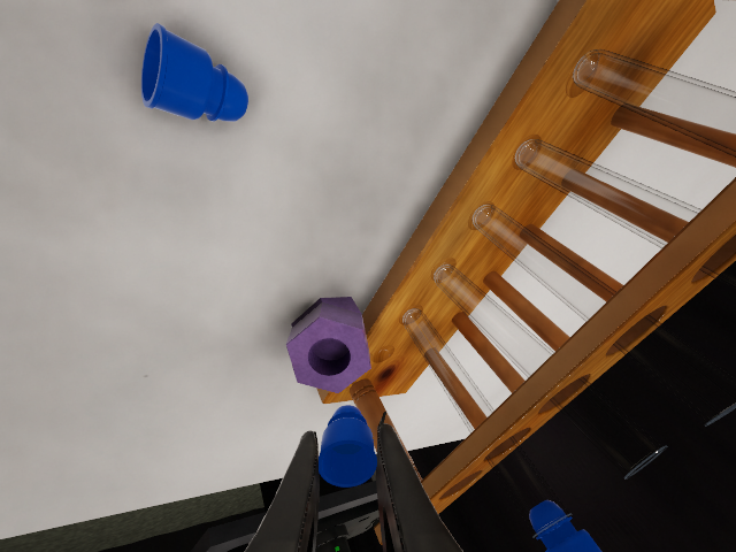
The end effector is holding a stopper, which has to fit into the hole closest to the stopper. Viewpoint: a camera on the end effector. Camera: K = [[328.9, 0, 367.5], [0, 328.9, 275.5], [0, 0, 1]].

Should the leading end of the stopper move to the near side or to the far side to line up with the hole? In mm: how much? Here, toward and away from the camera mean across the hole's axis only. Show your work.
Leading end at (347, 414), hole at (329, 357)
Gap along the axis ≈ 31.5 mm
Pushed straight in, it lands at (347, 362)
Its miss has a component of 4.5 px to the far side
Scale that way ≈ 2.08 px/mm
Offset = 4.5 / 2.08 = 2.2 mm
Final answer: 2.2 mm to the near side
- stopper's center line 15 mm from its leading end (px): (347, 450)
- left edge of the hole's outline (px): (307, 356)
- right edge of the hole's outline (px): (350, 358)
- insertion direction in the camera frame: [-0.05, -0.30, 0.95]
